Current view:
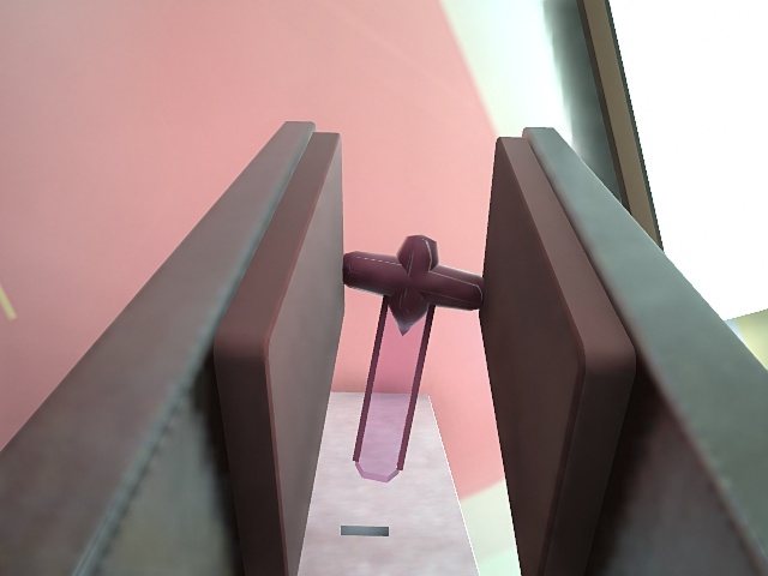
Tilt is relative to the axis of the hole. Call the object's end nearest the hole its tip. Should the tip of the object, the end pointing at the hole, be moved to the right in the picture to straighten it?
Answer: Yes

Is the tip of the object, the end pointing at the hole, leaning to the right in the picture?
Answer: No

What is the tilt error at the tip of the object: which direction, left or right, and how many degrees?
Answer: Left, 9°

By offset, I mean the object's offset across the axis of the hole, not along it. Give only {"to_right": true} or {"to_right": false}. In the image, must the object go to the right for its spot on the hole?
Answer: {"to_right": false}

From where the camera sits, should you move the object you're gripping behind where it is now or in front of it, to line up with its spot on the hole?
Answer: Behind

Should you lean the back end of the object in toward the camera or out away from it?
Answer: away

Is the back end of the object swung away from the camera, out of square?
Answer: No
